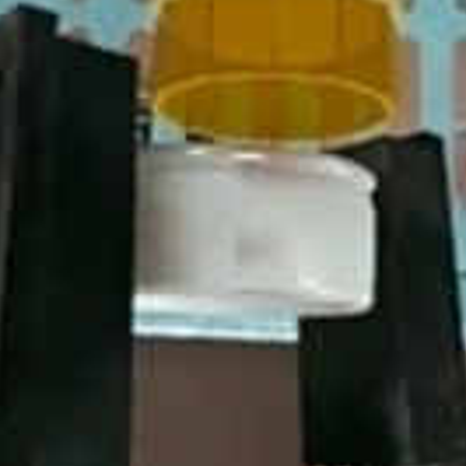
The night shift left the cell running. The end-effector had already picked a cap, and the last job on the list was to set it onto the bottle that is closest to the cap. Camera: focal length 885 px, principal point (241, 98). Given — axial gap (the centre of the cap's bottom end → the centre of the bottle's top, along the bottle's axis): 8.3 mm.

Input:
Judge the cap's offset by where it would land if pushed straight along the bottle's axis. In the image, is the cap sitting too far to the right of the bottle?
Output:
No
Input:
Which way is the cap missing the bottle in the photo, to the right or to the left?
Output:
It's missing it to the left.
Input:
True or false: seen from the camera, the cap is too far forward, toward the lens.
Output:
False
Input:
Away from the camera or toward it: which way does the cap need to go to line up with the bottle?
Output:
toward
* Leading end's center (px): (226, 176)
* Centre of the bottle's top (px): (273, 113)
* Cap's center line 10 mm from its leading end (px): (223, 251)
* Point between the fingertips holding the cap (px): (226, 88)
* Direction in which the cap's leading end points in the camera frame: [0.03, -0.96, 0.29]
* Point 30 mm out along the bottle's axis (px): (267, 346)
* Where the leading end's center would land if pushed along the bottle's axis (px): (229, 117)
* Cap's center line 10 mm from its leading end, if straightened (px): (223, 251)
